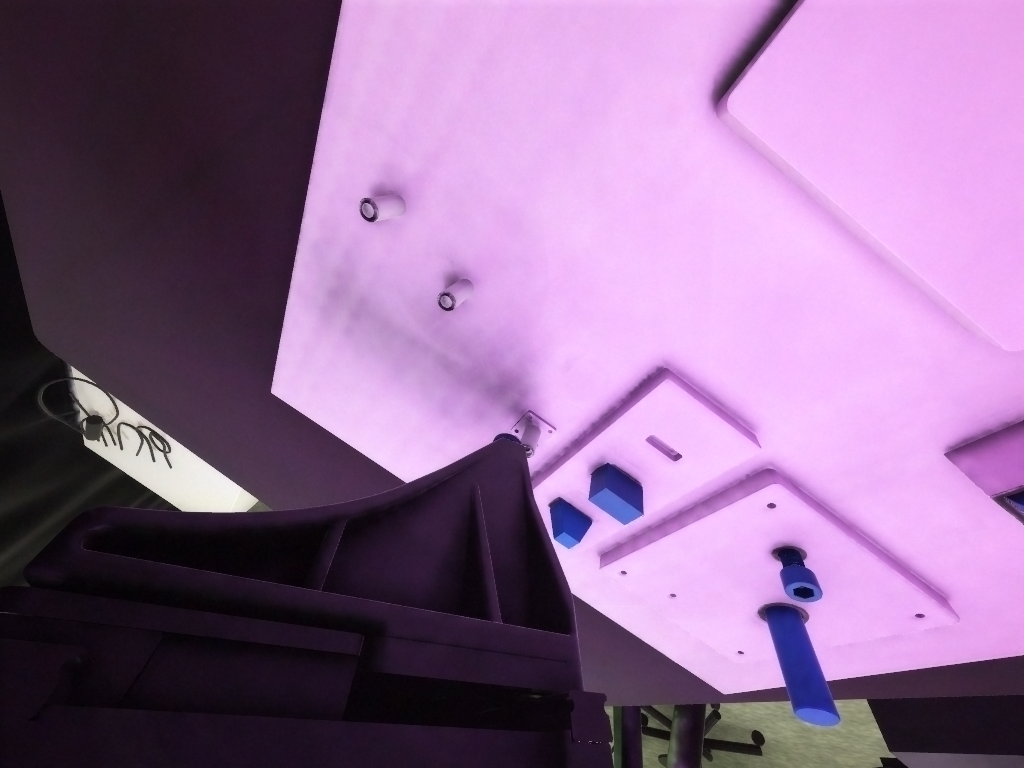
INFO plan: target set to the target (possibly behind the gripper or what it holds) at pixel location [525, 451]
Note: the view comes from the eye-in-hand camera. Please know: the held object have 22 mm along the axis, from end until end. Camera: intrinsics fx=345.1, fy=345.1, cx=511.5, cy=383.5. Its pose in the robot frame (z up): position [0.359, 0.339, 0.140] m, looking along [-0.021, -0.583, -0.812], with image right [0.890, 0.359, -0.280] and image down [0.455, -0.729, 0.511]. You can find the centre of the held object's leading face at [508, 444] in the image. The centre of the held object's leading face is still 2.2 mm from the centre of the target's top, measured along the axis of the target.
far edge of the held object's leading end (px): [504, 455]
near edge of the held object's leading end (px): [512, 434]
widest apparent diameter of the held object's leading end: 31 px
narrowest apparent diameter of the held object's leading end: 23 px
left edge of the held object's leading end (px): [494, 438]
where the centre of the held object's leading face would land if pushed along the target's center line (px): [509, 441]
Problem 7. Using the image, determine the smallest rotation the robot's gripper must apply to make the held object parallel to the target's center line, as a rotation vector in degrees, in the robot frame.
[1, 1, 0]
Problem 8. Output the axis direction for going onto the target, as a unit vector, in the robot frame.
[0.00, 0.00, -1.00]
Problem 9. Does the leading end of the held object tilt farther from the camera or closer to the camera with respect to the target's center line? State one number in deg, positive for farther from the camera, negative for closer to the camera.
1
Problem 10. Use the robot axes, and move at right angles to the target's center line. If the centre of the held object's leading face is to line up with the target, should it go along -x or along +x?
+x
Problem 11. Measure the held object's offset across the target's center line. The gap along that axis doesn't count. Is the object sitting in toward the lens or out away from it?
in
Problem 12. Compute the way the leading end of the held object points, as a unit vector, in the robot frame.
[0.01, -0.02, -1.00]
